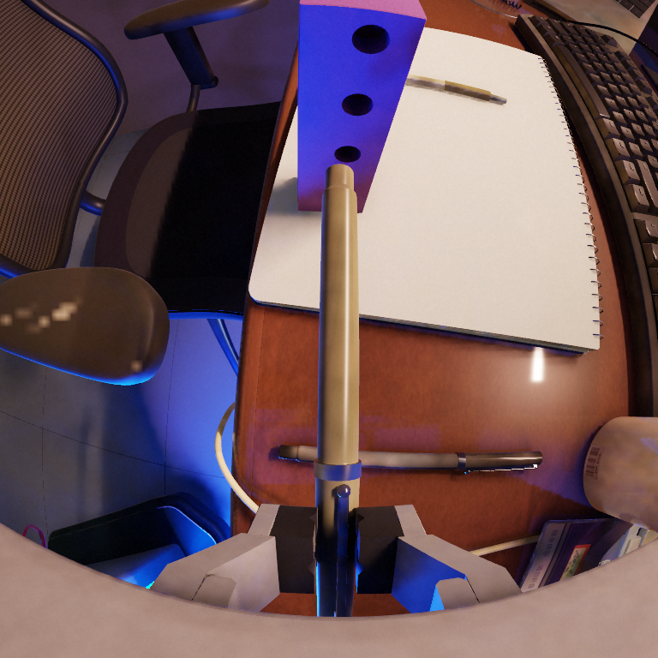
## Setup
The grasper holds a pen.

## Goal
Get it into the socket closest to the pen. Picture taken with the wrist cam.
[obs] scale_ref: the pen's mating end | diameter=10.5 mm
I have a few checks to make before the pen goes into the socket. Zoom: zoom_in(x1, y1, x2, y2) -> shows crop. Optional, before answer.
zoom_in(200, 30, 460, 290)
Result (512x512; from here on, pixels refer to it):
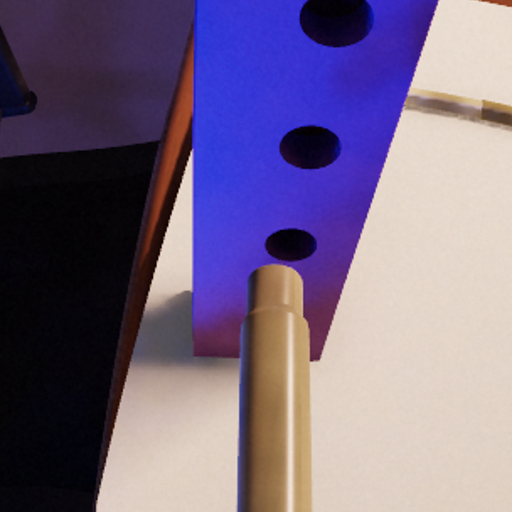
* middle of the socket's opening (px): (310, 148)
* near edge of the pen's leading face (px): (273, 262)
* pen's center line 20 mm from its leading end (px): (274, 383)
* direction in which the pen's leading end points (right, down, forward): [0.01, -0.98, 0.20]
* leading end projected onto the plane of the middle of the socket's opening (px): (273, 148)
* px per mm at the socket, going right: 5.3
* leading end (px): (274, 279)
